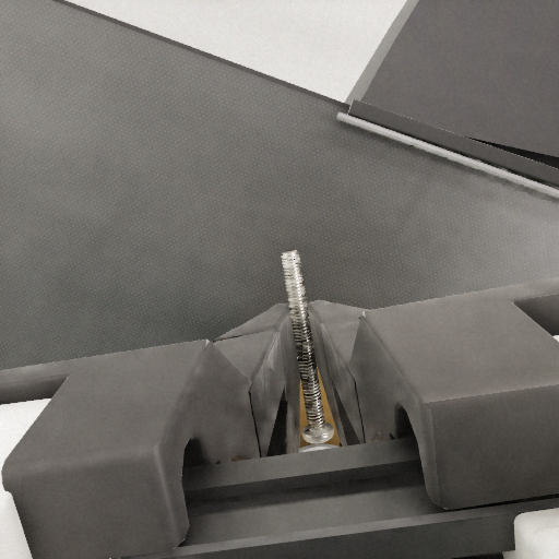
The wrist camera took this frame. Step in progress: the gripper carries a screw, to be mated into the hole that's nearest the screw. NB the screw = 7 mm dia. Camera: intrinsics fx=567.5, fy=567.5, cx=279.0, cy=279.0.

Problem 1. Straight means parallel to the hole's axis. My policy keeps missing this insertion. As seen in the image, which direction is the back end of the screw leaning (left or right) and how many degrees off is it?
Left, 4 degrees
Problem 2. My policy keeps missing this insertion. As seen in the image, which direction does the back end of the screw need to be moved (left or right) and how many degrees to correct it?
Right, 4 degrees
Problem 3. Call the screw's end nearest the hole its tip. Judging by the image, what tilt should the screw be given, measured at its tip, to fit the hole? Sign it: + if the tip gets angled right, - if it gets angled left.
-4°
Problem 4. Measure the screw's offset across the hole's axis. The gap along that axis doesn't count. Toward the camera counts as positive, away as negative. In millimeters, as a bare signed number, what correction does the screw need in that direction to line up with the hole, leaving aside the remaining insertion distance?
5.6
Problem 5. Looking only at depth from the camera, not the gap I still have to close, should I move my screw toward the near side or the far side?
Toward the near side.
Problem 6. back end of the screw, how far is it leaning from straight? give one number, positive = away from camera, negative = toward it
+5°
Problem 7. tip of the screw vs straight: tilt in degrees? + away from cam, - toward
-5°
